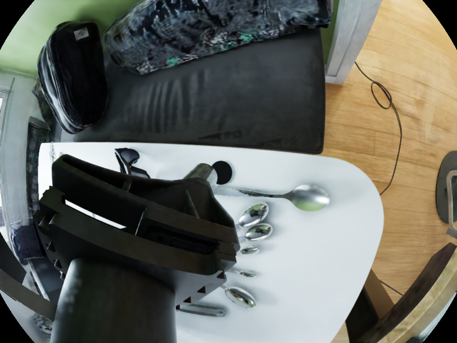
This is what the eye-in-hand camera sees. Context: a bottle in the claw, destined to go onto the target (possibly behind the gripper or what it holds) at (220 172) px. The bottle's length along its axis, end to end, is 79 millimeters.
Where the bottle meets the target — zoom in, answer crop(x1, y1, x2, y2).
crop(150, 130, 250, 230)
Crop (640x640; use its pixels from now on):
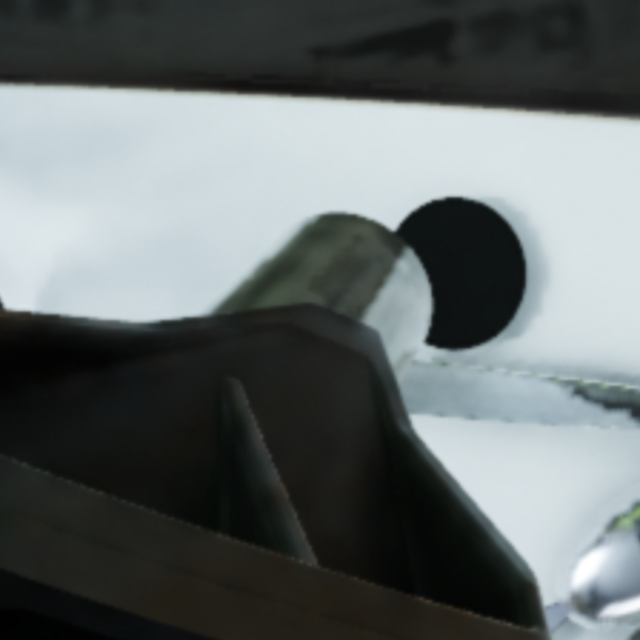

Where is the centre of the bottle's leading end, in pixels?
[345, 297]

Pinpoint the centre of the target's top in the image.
[452, 273]

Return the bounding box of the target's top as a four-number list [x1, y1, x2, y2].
[383, 197, 524, 350]

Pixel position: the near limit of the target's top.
[525, 270]

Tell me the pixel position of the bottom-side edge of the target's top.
[456, 351]

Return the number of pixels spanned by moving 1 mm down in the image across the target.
4.7

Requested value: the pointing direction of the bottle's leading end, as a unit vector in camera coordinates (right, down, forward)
[0.18, -0.34, 0.92]

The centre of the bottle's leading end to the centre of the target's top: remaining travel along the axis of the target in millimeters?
43.7 mm

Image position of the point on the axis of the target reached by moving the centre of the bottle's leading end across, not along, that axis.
[359, 276]

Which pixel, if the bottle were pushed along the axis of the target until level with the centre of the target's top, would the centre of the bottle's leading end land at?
[439, 291]

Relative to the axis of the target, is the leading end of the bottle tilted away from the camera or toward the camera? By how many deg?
away, 8°

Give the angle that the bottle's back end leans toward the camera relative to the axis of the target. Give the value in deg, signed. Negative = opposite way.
8

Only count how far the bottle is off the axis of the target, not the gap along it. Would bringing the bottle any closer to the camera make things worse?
No
